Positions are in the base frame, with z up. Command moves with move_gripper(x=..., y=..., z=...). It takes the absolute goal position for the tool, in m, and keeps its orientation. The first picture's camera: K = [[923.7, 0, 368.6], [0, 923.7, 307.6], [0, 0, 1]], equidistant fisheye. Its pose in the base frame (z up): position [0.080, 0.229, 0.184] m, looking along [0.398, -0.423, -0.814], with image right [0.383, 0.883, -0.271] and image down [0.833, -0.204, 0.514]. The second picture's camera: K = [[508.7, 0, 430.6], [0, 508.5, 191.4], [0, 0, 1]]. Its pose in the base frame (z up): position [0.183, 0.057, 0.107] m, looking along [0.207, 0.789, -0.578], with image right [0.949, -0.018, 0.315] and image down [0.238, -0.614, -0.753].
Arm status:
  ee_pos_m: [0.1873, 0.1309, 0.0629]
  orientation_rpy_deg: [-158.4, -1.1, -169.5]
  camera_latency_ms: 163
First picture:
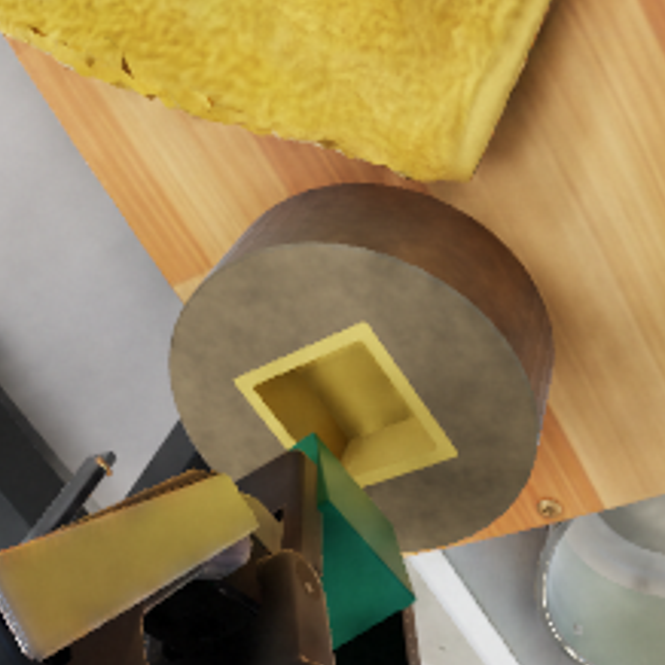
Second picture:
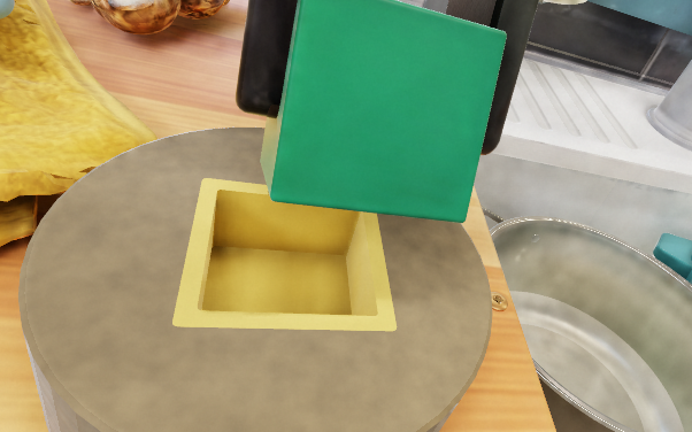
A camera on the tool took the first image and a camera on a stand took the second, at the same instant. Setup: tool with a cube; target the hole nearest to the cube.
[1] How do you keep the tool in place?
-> move_gripper(x=0.1873, y=0.1309, z=0.0629)
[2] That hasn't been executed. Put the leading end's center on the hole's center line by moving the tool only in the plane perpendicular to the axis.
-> move_gripper(x=0.1795, y=0.1376, z=0.0629)
